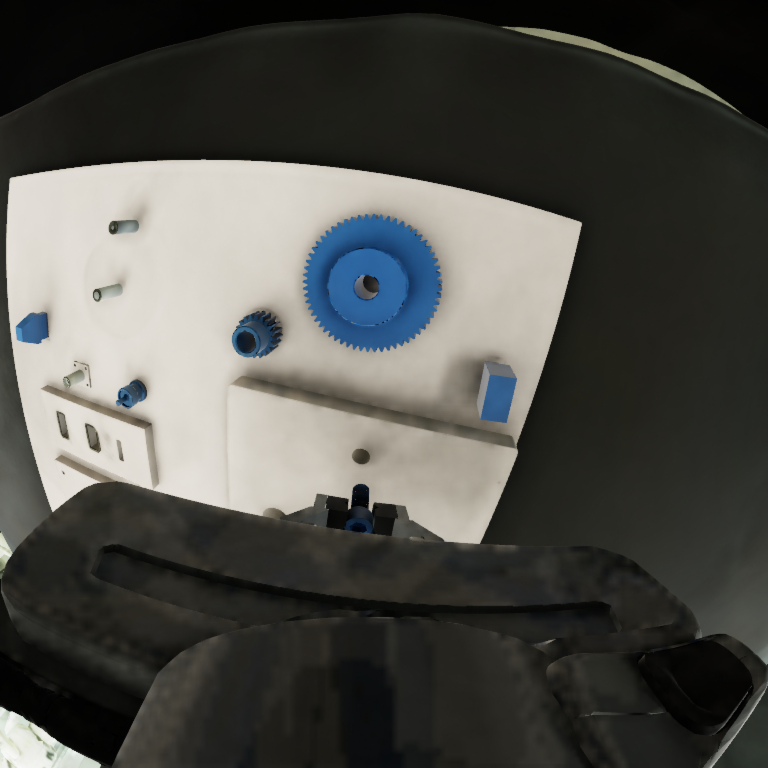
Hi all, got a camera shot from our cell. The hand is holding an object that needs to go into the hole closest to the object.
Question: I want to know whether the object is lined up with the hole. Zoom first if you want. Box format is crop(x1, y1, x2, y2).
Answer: crop(310, 420, 440, 550)
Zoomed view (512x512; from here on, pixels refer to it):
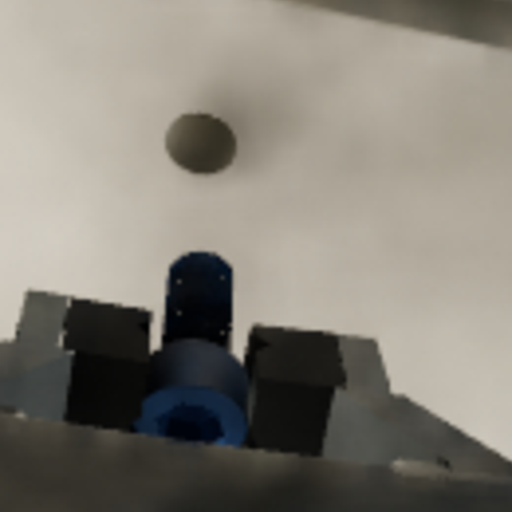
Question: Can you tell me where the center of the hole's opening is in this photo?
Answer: [200, 144]
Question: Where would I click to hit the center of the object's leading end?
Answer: [200, 274]
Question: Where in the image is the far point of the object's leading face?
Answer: [192, 299]
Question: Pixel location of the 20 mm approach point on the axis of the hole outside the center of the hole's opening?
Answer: [170, 232]
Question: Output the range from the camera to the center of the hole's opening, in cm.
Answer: 20.1 cm
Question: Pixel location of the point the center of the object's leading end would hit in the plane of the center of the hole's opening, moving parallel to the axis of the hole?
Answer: [217, 217]
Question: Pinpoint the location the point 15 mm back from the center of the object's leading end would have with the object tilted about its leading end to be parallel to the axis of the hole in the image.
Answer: [177, 348]
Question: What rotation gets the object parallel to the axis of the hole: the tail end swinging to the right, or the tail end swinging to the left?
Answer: left
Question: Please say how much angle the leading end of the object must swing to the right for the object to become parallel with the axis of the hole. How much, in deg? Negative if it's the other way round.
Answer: 7
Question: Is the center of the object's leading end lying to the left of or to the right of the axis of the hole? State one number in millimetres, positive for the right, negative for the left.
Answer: 5
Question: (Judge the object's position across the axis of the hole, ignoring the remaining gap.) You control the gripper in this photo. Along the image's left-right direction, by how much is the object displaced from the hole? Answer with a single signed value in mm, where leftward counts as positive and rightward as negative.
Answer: -5 mm
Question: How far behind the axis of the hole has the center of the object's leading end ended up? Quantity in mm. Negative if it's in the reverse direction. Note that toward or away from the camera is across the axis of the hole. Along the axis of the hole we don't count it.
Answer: 10
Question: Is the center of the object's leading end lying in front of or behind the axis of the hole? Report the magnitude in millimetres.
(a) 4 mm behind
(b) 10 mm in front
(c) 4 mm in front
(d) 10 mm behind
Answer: d
